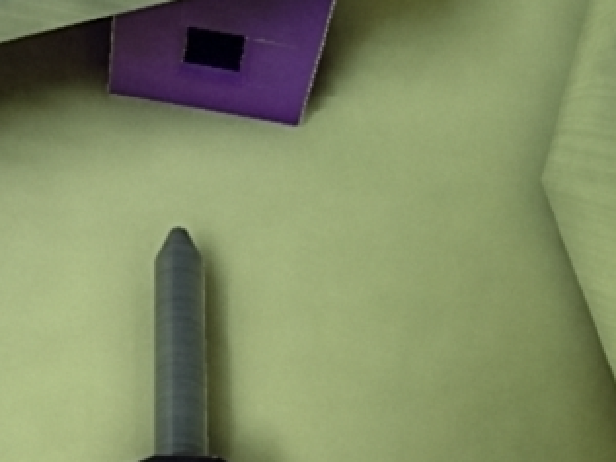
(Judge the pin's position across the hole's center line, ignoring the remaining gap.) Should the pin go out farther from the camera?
No
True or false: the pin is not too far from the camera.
False
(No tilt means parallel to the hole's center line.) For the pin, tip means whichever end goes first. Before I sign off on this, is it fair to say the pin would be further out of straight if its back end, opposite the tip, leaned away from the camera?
No
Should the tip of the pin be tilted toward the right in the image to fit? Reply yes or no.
yes
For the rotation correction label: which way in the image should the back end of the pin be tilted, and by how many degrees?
Left, 10°
